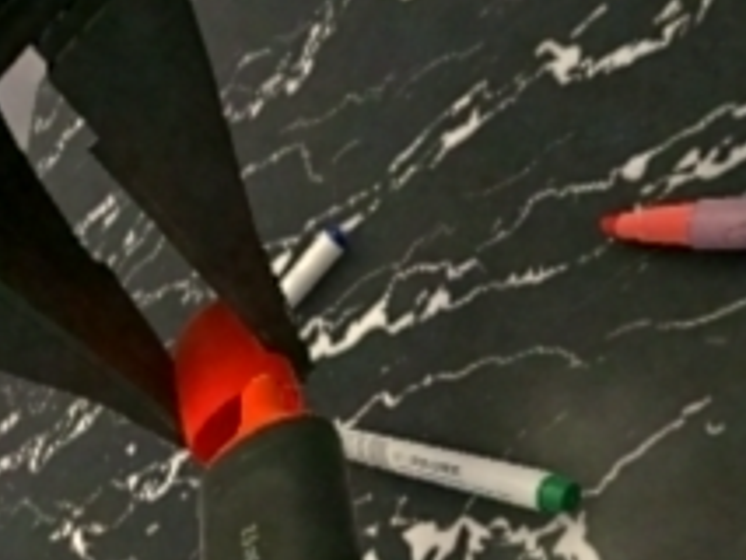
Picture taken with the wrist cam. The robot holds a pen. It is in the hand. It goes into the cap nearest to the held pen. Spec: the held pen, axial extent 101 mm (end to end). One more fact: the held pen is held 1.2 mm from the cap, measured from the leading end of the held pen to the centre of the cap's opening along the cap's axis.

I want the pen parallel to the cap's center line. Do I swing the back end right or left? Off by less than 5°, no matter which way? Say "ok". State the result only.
right
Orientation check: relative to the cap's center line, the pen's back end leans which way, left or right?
left
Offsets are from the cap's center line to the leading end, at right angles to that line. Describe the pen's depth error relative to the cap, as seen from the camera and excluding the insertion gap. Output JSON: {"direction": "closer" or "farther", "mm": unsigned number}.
{"direction": "closer", "mm": 12.7}
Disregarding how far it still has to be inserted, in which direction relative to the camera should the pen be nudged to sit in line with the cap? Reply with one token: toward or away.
away
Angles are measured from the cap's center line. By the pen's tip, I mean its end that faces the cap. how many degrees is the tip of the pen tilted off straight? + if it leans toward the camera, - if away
-8.0°
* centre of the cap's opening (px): x=244, y=426
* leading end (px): x=260, y=377
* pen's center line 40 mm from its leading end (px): x=274, y=519
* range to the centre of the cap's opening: 17.0 cm
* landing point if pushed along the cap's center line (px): x=259, y=373
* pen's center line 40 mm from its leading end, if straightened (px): x=306, y=534
